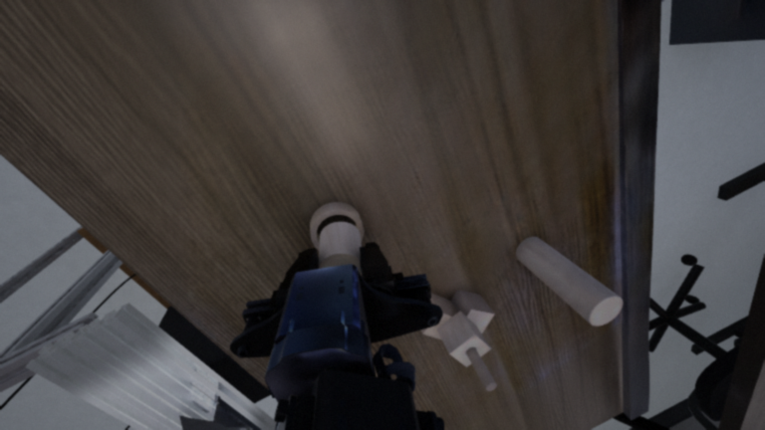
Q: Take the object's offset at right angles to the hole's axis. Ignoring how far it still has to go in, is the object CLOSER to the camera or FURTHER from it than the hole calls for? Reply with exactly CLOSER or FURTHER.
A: CLOSER
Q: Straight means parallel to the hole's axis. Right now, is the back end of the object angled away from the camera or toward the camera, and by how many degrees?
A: Away from the camera, 12 degrees
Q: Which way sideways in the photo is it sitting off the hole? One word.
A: right
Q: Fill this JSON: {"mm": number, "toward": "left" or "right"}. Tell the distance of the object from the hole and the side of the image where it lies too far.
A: {"mm": 1.2, "toward": "right"}
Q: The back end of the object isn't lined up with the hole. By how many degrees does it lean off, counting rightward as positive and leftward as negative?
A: -8°
